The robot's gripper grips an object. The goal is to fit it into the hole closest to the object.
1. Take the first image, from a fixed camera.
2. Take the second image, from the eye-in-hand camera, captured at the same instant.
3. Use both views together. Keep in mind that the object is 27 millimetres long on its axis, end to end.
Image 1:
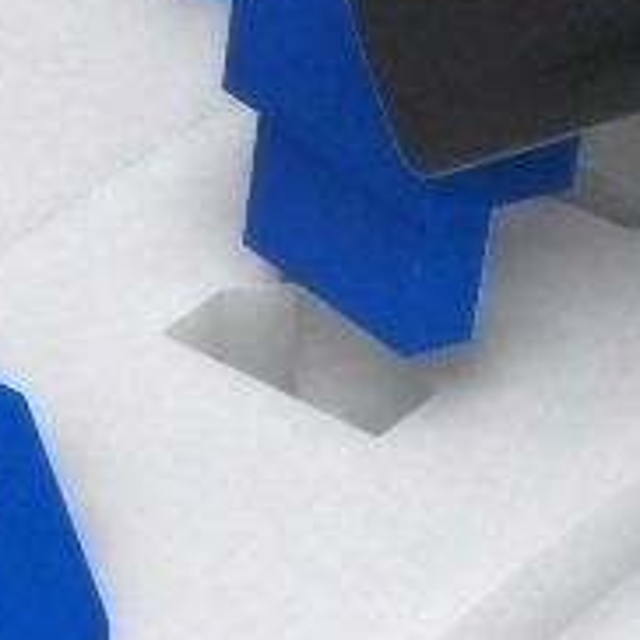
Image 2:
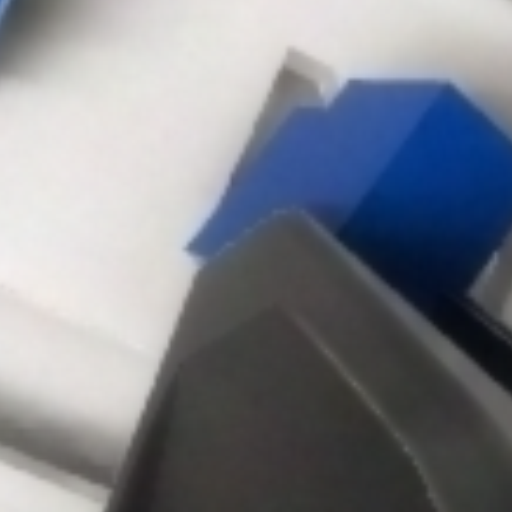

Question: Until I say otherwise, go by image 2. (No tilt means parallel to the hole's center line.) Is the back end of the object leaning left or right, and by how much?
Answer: Right, 9°
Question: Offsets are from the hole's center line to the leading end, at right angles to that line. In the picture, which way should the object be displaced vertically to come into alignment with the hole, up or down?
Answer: Up
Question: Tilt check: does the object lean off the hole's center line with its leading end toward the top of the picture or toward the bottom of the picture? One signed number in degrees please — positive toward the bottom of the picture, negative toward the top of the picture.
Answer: -5
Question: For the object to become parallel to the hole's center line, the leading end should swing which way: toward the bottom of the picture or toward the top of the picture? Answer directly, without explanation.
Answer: down
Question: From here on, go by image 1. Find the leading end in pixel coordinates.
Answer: (372, 286)
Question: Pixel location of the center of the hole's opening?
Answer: (314, 347)
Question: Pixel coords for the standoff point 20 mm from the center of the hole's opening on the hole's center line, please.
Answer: (312, 96)
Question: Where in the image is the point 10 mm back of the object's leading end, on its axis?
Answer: (391, 147)
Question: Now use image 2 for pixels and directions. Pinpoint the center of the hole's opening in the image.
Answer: (297, 151)
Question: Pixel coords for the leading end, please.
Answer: (273, 204)
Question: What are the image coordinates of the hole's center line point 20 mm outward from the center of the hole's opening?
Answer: (361, 146)
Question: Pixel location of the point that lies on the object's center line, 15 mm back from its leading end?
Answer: (347, 223)
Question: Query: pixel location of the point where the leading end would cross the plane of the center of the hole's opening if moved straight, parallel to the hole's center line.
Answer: (249, 202)
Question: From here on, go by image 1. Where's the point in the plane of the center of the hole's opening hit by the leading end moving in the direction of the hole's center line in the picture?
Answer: (371, 401)
